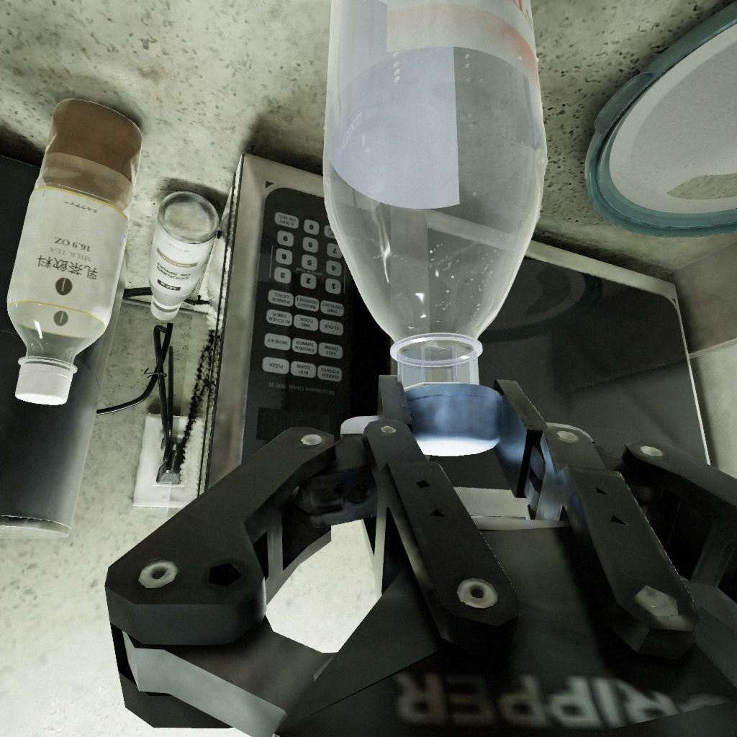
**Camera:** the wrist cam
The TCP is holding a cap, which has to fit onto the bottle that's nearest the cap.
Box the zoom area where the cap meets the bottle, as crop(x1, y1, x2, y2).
crop(350, 300, 550, 500)
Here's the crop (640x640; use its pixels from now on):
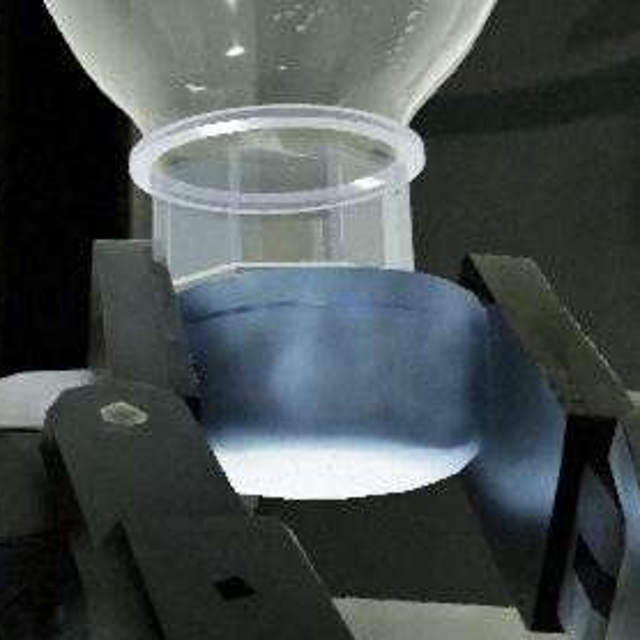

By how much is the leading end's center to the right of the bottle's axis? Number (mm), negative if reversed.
3

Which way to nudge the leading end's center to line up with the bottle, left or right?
left

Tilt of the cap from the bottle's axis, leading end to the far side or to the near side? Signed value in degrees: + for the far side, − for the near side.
3

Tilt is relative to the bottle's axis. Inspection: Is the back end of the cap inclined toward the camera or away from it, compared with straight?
The back end is inclined 3° toward the camera.

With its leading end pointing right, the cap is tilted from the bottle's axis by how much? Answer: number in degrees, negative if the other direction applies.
0

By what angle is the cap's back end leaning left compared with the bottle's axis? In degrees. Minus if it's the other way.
0
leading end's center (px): (315, 314)
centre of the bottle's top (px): (281, 299)
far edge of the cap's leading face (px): (315, 359)
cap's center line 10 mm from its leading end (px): (318, 411)
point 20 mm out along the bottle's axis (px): (286, 498)
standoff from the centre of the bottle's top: 2 mm
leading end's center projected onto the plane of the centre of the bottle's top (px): (314, 299)
